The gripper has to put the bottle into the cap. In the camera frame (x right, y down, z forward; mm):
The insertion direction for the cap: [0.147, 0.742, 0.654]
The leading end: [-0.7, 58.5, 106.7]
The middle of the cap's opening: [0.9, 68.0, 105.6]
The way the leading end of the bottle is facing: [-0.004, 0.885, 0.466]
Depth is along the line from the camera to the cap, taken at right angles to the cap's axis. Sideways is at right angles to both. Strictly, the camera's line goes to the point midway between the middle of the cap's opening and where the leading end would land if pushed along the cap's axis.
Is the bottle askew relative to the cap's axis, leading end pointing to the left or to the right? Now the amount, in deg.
13° left
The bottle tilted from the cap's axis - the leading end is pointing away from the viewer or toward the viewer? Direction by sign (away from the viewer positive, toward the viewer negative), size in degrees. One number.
-9
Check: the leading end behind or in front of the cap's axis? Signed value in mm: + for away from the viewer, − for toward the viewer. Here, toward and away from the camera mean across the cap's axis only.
6.8
